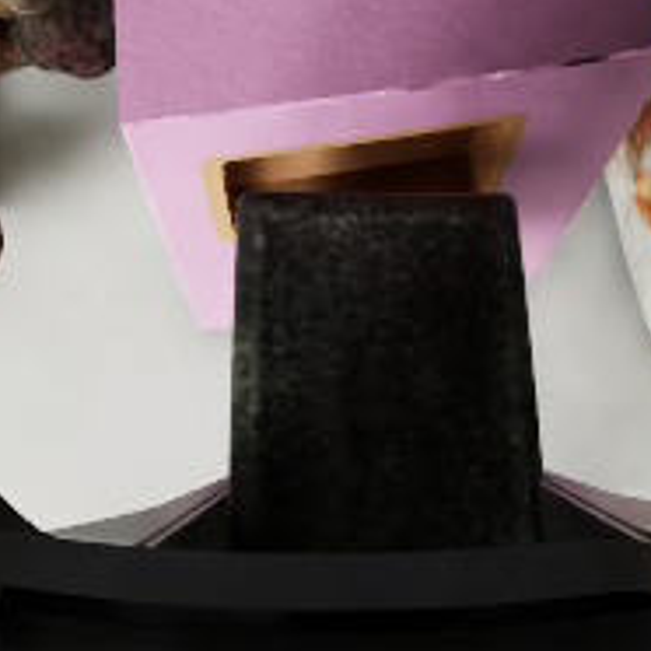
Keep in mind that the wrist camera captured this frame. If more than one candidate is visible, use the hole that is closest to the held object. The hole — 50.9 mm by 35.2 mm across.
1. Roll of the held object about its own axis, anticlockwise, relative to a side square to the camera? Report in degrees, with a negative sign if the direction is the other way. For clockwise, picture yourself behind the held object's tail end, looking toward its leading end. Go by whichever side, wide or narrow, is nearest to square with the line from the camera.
-6

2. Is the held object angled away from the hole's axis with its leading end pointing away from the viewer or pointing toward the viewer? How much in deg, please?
away, 1 deg

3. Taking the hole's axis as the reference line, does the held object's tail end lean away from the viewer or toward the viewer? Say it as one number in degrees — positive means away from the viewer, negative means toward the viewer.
-1

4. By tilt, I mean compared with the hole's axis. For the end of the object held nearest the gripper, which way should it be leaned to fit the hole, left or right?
right

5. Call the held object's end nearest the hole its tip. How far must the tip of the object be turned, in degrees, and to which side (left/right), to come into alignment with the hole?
9 degrees, left

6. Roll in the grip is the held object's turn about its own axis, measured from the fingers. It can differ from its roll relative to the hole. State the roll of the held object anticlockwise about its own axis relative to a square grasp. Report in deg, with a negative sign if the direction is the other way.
-6

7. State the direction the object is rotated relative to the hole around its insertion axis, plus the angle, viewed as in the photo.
clockwise, 3°

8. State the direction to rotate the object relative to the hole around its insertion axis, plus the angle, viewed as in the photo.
counterclockwise, 3°
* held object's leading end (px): (370, 223)
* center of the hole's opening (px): (363, 183)
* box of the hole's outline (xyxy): [218, 119, 511, 236]
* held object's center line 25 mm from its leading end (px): (374, 354)
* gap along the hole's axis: 8 mm
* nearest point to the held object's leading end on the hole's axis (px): (371, 222)
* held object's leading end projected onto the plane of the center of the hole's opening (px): (362, 185)
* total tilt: 9 deg
